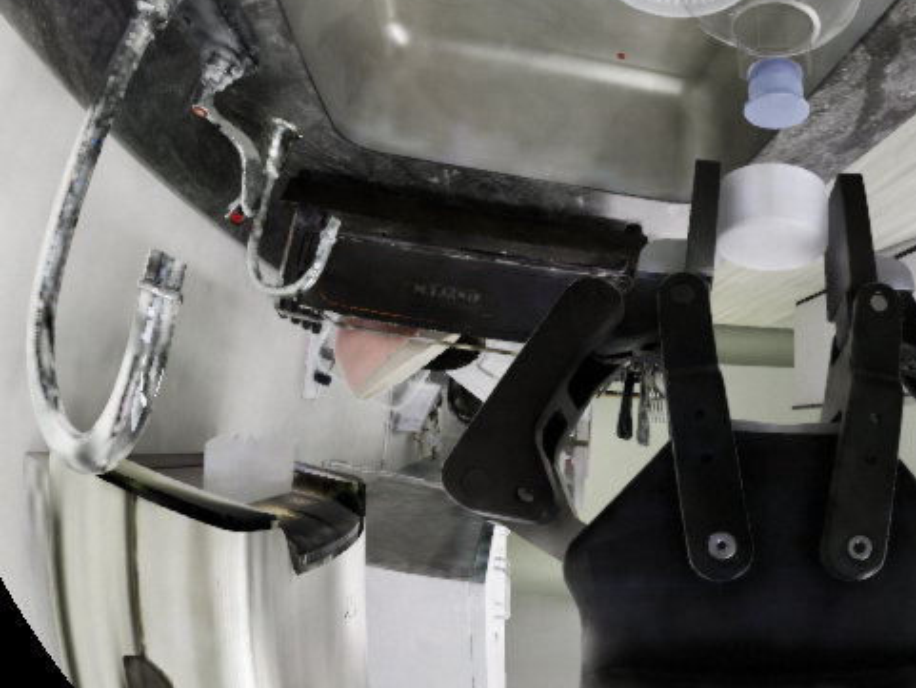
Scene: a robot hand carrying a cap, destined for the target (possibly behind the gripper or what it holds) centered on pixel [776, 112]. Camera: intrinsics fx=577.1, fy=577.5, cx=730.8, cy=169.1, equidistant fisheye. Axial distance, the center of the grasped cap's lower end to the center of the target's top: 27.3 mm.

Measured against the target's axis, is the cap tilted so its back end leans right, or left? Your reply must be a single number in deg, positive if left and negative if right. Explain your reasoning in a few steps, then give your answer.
Leading end at (771, 193)
10 mm back along its center line: (771, 224)
If it were straight, that would be at (772, 226)
The difference has a component of 1.1 px left
At about 3.56 px/mm, that's 1.1 / 3.56 = 0.3 mm
Its back end leans asin(0.3 / 10) = 2° that way, so its leading end points right
Final answer: 2

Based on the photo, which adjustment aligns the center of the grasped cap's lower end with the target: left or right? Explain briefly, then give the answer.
Leading end at (771, 193), target at (776, 112)
Gap along the axis ≈ 27.3 mm
Pushed straight on, it lands at (769, 112)
Its miss has a component of 6.5 px left
Scale that way ≈ 3.23 px/mm
Offset = 6.5 / 3.23 = 2.0 mm
Final answer: right

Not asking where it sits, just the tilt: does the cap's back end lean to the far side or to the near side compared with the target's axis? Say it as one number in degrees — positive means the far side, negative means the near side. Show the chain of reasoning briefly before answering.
If it were straight, the cap would be seen about 67° from end-on
It's seen about 59° from end-on
Its back end leans 67 - 59 = 8° to the near side, so its leading end points to the far side
Final answer: -8
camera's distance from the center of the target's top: 17.9 cm
